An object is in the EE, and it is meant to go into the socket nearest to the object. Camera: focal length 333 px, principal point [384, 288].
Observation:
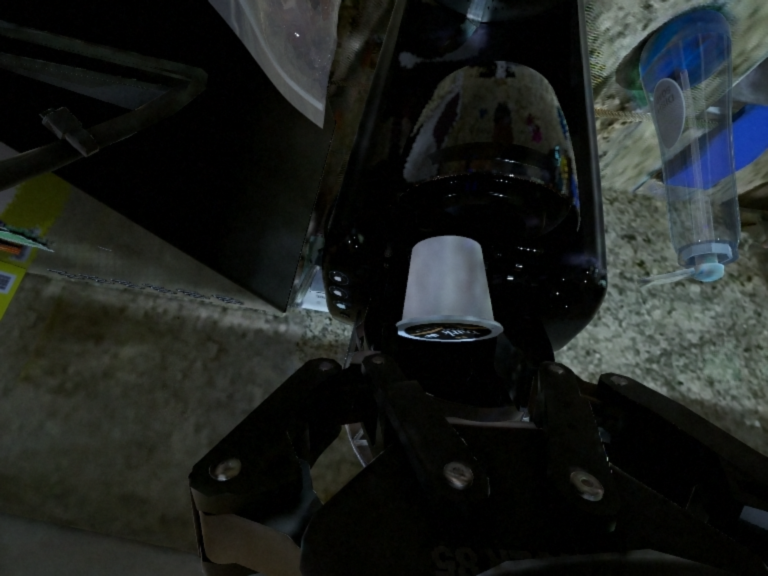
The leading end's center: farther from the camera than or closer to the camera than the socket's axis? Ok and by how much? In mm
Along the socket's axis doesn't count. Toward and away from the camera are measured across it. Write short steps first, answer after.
Leading end at [446, 251], socket at [476, 228]
Gap along the axis ≈ 12.6 mm
Pushed straight in, it lands at [448, 230]
Its miss has a component of 3.7 px farther from the camera
Scale that way ≈ 0.89 px/mm
Offset = 3.7 / 0.89 = 4.2 mm
Answer: 4.2 mm farther
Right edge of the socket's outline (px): [524, 231]
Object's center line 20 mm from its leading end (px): [446, 287]
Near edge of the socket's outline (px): [481, 203]
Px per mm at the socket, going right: 2.0
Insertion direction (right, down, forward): [0.17, -0.95, 0.28]
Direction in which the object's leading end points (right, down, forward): [0.05, -0.95, 0.32]
